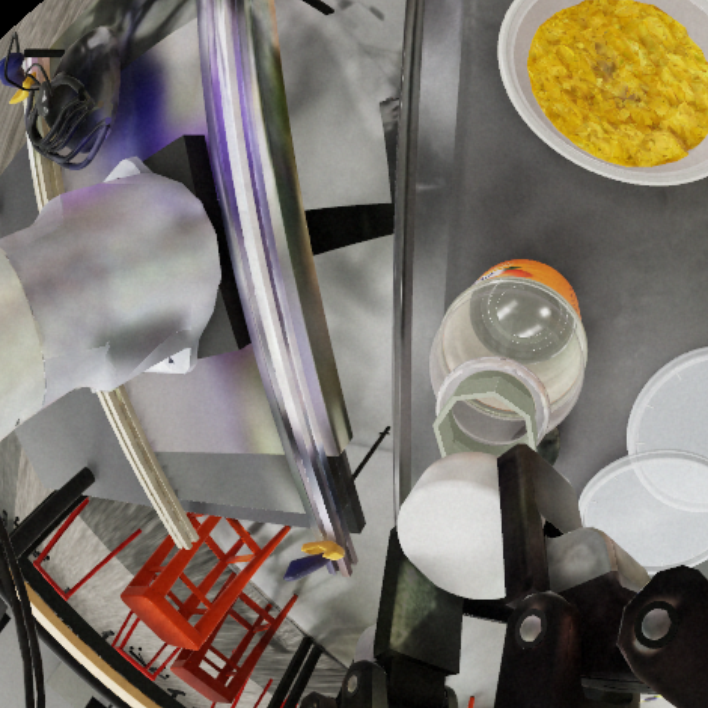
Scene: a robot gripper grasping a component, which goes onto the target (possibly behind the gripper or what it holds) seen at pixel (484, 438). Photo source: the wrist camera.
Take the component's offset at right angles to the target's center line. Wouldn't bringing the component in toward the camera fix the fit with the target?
Yes
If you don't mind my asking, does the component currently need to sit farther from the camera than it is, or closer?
closer
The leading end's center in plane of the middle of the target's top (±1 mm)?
No
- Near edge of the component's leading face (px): [499, 455]
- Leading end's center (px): [480, 513]
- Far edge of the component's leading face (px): [465, 560]
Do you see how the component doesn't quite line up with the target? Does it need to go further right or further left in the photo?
It needs to go further left.
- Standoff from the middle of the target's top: 20 mm
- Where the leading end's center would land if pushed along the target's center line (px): [493, 467]
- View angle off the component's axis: 38°
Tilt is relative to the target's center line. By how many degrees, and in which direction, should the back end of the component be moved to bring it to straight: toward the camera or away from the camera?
4°, away from the camera
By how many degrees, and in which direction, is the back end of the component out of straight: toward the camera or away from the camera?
4°, toward the camera
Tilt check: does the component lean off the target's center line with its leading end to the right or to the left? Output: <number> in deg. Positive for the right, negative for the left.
6
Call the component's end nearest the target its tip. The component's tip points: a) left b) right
b
